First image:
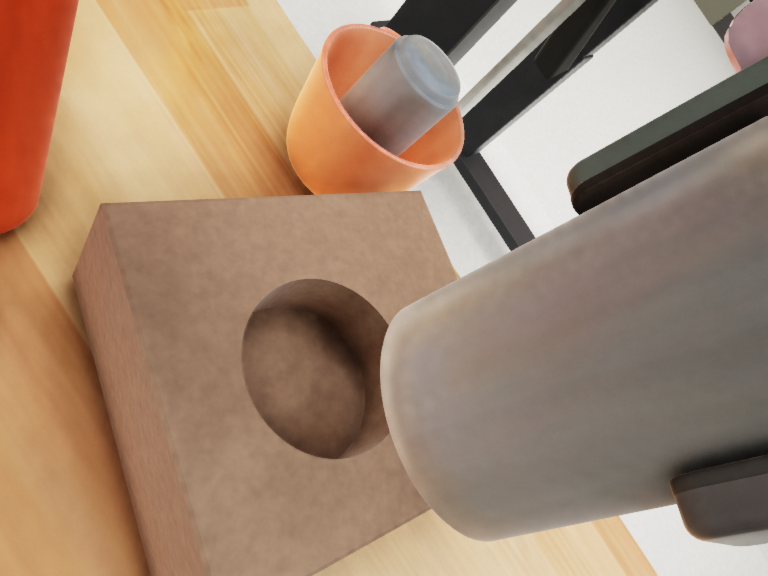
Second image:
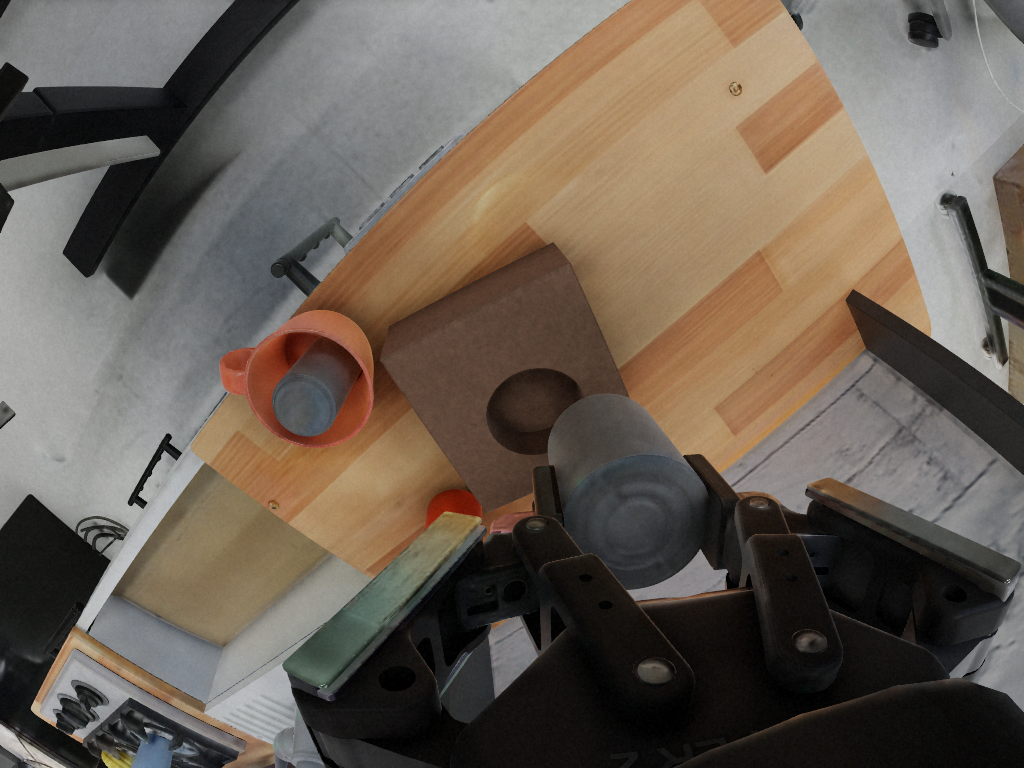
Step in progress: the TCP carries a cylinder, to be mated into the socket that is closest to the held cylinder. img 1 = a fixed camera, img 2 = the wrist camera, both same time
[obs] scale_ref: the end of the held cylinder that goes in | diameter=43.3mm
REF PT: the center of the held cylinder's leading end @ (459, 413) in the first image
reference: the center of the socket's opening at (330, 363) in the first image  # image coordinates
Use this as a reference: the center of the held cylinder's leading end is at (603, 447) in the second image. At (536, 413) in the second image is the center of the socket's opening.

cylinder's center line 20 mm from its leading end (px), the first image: (558, 377)
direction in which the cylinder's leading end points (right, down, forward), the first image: [-0.74, 0.41, 0.54]
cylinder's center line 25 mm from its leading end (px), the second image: (615, 474)
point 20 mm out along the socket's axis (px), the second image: (543, 438)
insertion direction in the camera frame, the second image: [-0.11, -0.46, 0.88]
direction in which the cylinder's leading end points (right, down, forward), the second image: [0.01, -0.25, 0.97]
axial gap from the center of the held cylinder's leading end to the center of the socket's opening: 3.84 cm
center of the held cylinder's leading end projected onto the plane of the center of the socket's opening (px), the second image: (581, 398)
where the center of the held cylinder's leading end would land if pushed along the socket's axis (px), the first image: (349, 451)
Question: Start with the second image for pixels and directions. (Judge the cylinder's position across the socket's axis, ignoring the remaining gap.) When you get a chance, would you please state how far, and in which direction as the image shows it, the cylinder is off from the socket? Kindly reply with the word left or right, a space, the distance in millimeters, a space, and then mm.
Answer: right 21.1 mm
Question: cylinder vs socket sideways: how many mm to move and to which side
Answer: 21.1 mm, left
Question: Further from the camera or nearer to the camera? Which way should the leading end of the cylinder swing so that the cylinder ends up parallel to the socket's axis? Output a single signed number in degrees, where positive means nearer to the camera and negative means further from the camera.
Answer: 15
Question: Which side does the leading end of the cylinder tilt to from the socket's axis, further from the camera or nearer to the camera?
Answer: further
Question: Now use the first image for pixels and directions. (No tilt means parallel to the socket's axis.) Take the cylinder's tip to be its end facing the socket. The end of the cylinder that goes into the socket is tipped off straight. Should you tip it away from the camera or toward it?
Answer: away
